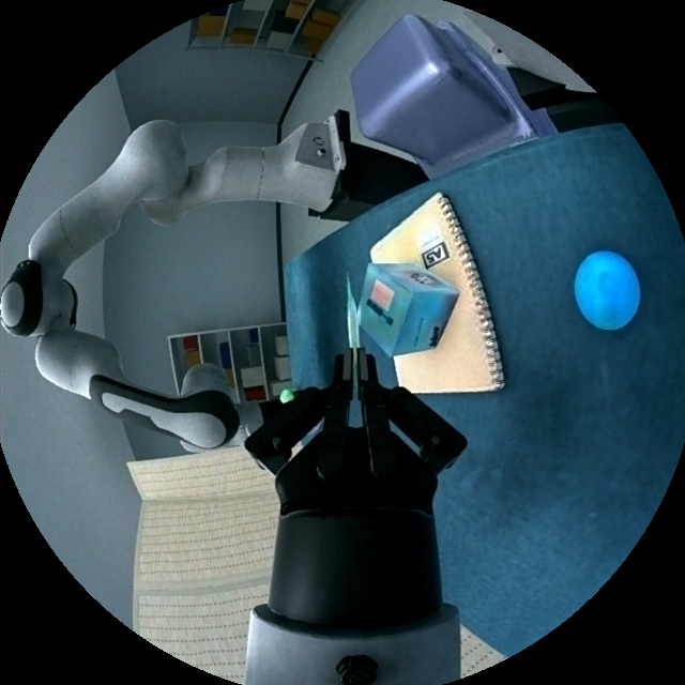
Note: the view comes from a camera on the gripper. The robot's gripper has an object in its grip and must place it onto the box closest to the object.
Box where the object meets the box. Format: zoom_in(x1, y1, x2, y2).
zoom_in(290, 220, 540, 470)
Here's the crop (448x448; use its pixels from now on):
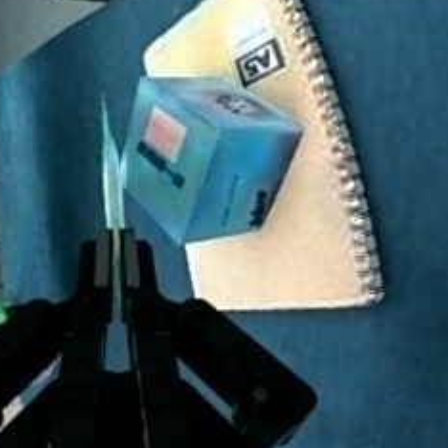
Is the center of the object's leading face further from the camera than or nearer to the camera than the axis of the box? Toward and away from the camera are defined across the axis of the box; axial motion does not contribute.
nearer
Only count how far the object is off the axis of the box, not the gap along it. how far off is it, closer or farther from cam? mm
closer, 4.6 mm
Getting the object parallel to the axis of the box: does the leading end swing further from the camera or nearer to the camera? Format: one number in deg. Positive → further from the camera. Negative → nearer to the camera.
28
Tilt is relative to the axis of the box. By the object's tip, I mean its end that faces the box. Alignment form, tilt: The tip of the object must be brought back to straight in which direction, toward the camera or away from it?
The tip must be brought back 28° away from the camera.
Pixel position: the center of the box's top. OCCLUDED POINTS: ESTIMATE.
(159, 158)
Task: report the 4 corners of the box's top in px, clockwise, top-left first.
(139, 74), (220, 127), (178, 250), (115, 180)
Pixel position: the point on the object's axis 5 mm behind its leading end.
(112, 192)
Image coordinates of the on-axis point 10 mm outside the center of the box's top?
(145, 159)
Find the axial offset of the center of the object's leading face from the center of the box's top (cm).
2.97
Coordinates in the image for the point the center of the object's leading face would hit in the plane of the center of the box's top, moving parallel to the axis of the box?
(166, 187)
